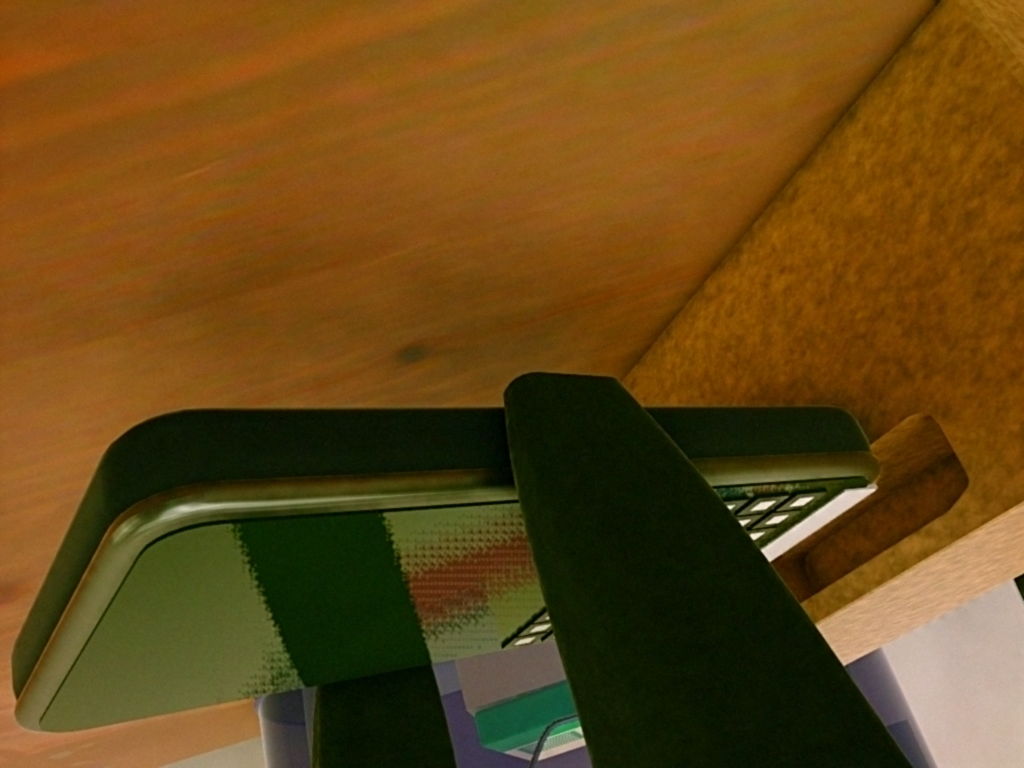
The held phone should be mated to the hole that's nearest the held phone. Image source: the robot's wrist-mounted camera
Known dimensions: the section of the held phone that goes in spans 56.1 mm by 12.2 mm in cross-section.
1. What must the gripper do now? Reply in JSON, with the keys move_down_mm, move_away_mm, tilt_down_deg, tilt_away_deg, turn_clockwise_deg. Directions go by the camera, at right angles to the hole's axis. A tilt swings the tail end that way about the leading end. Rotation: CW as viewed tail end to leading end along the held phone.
{"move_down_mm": 3.4, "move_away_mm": -2.9, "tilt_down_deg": -1, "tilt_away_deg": 4, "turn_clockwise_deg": 0}
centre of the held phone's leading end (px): (770, 521)
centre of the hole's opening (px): (819, 537)
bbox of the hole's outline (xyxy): [713, 419, 963, 633]
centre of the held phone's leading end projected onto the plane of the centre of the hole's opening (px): (803, 517)
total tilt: 4°
